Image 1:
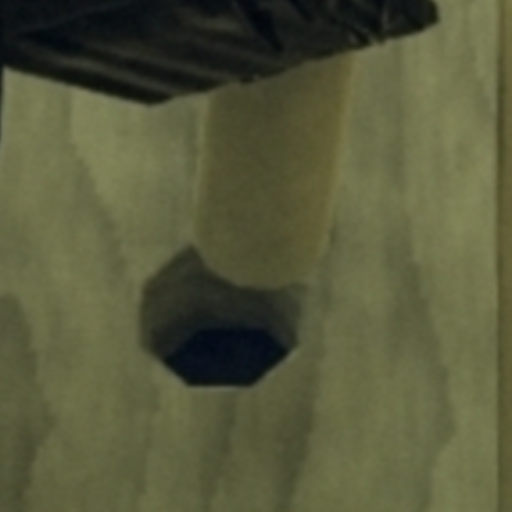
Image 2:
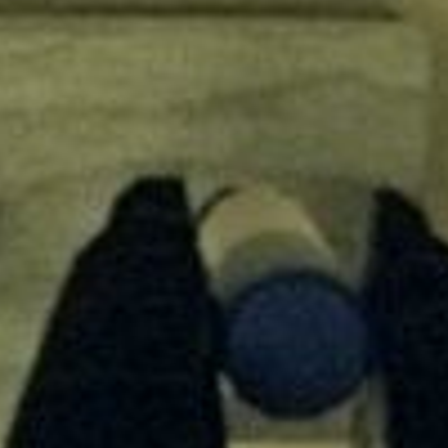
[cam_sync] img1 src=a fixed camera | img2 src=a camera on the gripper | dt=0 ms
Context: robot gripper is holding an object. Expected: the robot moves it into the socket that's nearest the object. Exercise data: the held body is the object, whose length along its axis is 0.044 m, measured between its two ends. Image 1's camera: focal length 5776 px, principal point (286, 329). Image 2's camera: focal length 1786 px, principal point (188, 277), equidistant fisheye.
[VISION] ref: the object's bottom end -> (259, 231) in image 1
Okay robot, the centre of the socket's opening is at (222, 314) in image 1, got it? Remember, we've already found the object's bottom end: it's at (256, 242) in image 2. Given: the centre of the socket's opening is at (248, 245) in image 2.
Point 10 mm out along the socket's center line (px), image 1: (214, 239)
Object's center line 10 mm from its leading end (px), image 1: (271, 149)
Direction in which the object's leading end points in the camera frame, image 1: [-0.08, 0.50, 0.87]
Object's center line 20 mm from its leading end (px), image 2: (271, 281)
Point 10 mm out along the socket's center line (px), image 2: (256, 276)
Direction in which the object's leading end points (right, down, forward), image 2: [-0.01, -0.15, 0.99]
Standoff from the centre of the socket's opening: 10.6 mm
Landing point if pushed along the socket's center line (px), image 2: (247, 212)
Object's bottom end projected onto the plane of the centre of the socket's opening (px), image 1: (266, 312)
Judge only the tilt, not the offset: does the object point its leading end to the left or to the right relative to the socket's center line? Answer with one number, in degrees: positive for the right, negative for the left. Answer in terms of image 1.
-7
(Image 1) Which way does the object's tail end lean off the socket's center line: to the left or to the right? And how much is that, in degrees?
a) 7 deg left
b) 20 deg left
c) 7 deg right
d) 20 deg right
c
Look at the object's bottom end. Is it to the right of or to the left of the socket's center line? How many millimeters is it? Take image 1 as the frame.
2.9 mm right
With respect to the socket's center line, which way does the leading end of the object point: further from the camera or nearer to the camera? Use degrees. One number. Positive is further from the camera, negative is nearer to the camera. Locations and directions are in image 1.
-1
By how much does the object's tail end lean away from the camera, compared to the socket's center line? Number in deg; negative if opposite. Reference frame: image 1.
1
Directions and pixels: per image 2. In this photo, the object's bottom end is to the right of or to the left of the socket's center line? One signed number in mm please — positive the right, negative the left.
-0.1
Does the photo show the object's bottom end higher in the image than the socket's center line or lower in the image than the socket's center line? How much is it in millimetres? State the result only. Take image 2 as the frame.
2.9 mm higher
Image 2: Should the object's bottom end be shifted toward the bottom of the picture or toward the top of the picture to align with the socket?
Down
